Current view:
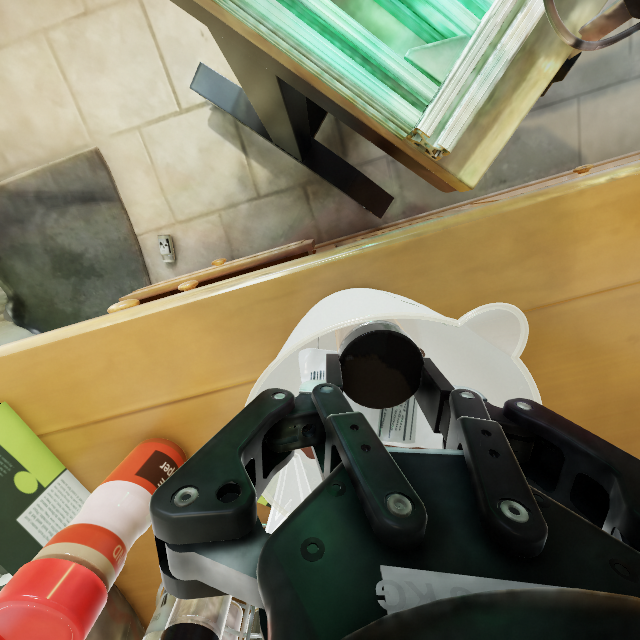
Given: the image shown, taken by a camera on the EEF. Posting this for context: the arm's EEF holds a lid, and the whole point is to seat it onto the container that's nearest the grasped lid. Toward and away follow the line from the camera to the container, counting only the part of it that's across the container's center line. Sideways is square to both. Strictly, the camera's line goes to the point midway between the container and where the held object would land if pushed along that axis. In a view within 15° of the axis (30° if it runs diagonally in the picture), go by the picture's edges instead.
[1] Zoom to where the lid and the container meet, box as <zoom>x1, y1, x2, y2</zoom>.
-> <zoom>320, 300, 450, 430</zoom>
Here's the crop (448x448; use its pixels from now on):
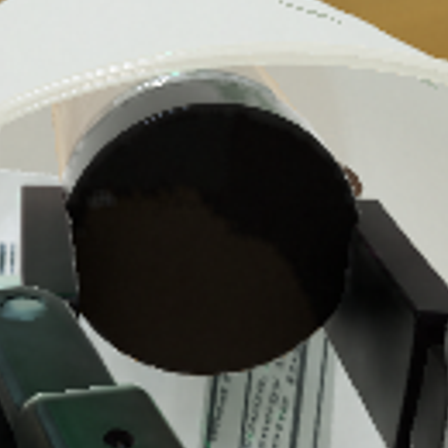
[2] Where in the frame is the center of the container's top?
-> (194, 198)
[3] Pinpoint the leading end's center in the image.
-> (196, 212)
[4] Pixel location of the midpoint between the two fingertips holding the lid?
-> (194, 240)
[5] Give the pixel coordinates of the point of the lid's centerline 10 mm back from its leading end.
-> (207, 240)
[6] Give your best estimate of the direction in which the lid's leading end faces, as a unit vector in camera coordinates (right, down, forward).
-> [0.02, -0.28, 0.96]
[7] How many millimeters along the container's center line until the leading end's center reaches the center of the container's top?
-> 4.0 mm
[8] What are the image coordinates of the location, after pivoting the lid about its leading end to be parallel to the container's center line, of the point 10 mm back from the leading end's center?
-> (208, 241)
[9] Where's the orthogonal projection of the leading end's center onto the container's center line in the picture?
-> (199, 208)
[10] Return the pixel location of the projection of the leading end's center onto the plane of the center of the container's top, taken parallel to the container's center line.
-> (192, 201)
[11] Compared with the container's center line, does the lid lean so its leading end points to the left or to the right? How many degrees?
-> 0 degrees
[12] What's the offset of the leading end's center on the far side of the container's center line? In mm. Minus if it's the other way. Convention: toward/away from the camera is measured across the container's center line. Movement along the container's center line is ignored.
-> +0.5
